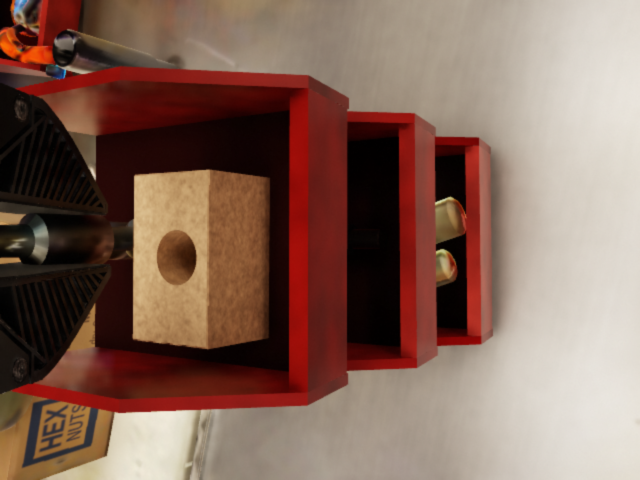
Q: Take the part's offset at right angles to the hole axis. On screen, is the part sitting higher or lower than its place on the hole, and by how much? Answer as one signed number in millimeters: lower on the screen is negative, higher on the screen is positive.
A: +6 mm

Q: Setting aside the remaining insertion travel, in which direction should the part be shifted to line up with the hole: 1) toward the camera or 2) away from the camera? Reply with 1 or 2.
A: 1
